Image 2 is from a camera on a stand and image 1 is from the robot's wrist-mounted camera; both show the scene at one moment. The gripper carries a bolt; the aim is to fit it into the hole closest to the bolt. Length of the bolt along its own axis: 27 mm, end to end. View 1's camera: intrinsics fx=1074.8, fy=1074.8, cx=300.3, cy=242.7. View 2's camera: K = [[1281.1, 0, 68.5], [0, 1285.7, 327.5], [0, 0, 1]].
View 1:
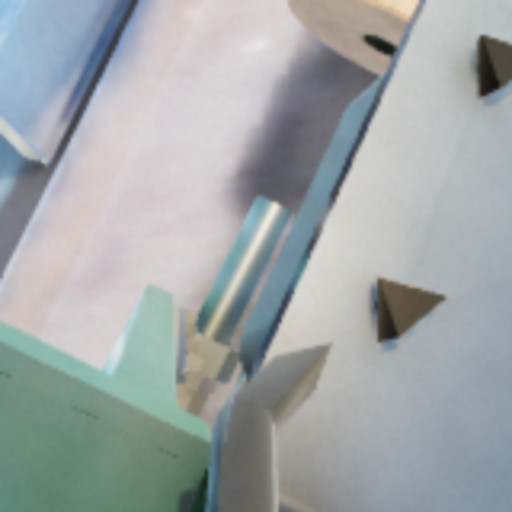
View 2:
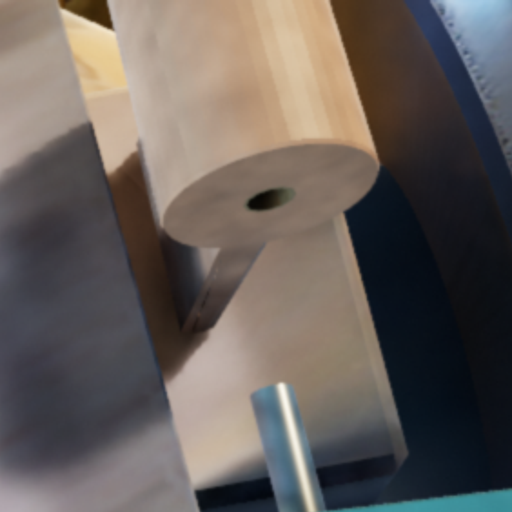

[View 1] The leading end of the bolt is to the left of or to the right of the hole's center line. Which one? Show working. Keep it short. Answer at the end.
Leading end at (274, 204), hole at (383, 46)
Gap along the axis ≈ 27.5 mm
Pushed straight in, it lands at (354, 43)
Its miss has a component of 27.0 px to the left
Scale that way ≈ 6.7 px/mm
Offset = 27.0 / 6.7 = 4.0 mm
Answer: left
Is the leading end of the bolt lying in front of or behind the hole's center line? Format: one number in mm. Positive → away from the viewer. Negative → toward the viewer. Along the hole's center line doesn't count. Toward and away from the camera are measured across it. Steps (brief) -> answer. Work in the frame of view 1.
View 1: leading end at (274, 204), hole at (383, 46)
View 2: leading end at (271, 391), hole at (269, 199)
Let g be the gap along the axis, d the offset away from view 1's camera, and s the offset to the right in view 1
s ≈ -4.0 mm
In view 1 it looks 27.9 mm out along the axis: 0.96 g + 0.28 d = 27.9
In view 2 it looks -6.6 mm across the axis (right is positive): -0.84 d + 0.54 s = -6.6
Solving: g = 27.5 mm, d = 5.3 mm
Answer: +5.3
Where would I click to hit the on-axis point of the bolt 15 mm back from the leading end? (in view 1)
(230, 295)
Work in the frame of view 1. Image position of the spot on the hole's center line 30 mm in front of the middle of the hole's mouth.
(293, 228)
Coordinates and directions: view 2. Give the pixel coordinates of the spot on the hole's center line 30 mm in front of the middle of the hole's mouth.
(323, 397)
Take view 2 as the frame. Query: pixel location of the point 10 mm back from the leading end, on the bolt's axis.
(289, 461)
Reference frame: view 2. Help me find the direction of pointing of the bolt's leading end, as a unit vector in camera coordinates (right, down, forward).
[-0.19, -0.92, 0.34]
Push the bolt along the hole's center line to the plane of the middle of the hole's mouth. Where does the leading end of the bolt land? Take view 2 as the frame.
(224, 211)
